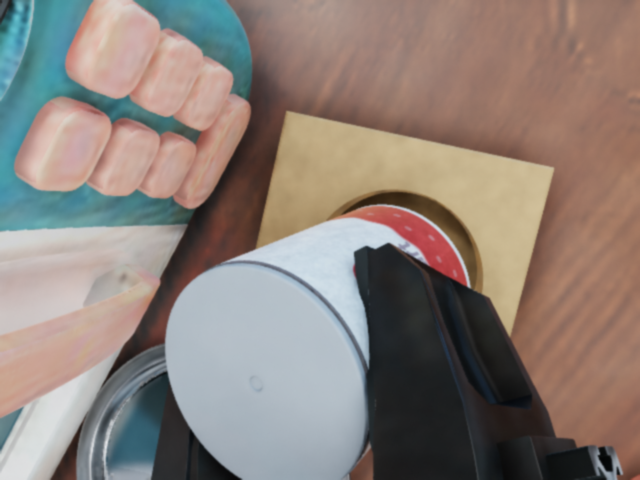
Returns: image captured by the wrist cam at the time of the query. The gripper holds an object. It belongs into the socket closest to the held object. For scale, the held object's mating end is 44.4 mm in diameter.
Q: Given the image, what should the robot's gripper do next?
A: Tilt the object's back end 20° right and 11° up in the image, pivoting on its leading end. Then slide it straight in.
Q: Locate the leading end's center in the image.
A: [389, 286]
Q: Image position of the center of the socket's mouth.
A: [392, 277]
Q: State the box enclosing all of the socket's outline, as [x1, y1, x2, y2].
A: [305, 189, 483, 365]
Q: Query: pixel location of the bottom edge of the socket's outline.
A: [391, 365]
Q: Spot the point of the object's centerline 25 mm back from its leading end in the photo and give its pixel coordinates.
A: [345, 318]
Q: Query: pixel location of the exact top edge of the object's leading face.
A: [383, 203]
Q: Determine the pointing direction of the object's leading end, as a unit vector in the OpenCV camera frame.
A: [0.50, -0.23, 0.83]
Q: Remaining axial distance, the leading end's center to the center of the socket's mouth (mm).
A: Can't tell exactly when looking along the axis: probably 0 to 17 mm. A look from the side would help.
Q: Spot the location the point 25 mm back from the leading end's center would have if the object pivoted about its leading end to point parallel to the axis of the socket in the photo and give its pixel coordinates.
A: [383, 299]
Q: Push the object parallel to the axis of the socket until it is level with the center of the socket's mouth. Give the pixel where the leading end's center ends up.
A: [392, 281]
